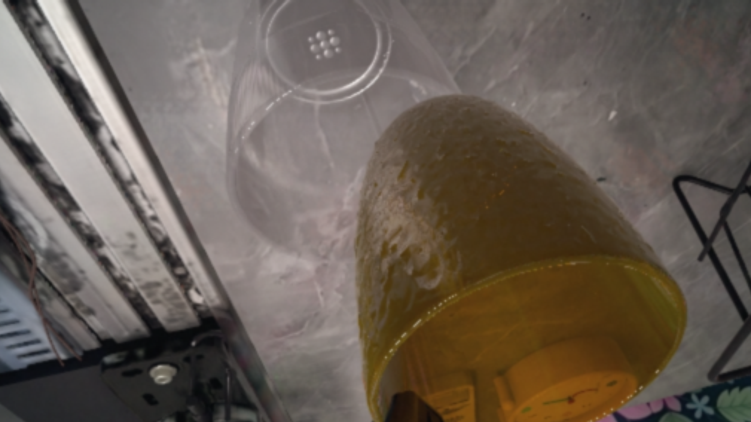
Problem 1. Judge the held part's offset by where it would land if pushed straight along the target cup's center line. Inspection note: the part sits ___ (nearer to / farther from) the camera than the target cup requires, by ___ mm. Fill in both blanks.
Nearer to, 3.1 mm

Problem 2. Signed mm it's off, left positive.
-27.4 mm

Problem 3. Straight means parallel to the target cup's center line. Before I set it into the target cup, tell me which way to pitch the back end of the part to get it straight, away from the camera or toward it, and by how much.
Away from the camera by 6°

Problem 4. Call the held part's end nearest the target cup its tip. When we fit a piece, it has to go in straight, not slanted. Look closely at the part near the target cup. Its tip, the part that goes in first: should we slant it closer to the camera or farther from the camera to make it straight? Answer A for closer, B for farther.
A

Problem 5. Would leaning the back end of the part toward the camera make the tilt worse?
Yes
